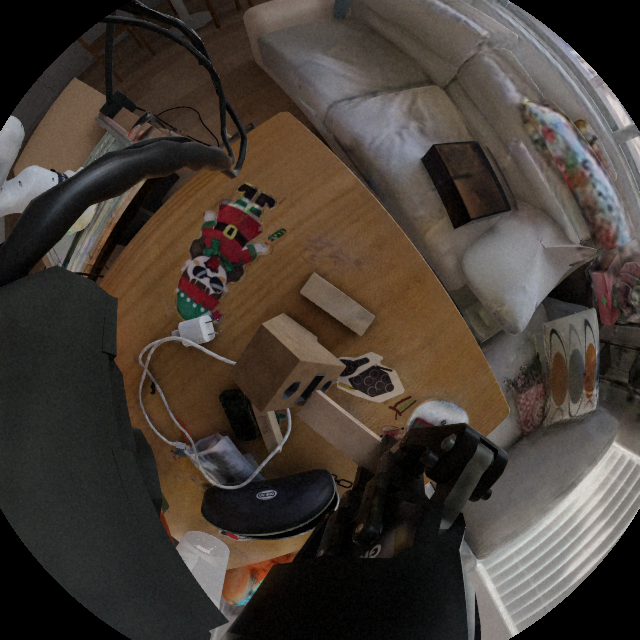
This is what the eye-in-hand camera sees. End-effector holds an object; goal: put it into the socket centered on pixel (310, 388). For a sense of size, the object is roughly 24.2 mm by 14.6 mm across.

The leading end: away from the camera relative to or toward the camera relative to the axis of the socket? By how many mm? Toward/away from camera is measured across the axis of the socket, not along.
Can't tell exactly from this view: probably between 0 mm and 10 mm away. I'd look again from closer, or from another side.
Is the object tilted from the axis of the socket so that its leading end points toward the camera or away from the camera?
toward
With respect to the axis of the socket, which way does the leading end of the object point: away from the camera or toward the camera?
toward
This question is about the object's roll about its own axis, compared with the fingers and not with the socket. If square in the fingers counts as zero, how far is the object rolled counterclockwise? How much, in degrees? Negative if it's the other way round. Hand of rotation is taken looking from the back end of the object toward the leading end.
-11
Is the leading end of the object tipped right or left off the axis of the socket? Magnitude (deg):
left, 3°
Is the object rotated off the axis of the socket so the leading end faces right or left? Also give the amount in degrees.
left, 3°
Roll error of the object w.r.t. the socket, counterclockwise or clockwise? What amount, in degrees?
clockwise, 8°
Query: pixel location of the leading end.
(308, 402)
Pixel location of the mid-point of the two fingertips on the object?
(382, 456)
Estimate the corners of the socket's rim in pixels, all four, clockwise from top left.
(316, 375), (324, 376), (305, 400), (295, 402)
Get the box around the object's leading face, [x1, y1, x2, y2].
[295, 390, 319, 414]
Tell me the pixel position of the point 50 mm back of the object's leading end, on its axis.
(359, 443)
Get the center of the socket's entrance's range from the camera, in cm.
19.5 cm
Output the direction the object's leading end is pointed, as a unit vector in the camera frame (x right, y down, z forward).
[-0.76, -0.56, 0.33]
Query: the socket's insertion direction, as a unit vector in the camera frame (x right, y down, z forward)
[-0.70, -0.55, 0.45]
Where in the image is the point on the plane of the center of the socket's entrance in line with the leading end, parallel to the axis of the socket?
(304, 398)
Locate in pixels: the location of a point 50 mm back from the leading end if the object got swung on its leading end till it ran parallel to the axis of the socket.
(356, 446)
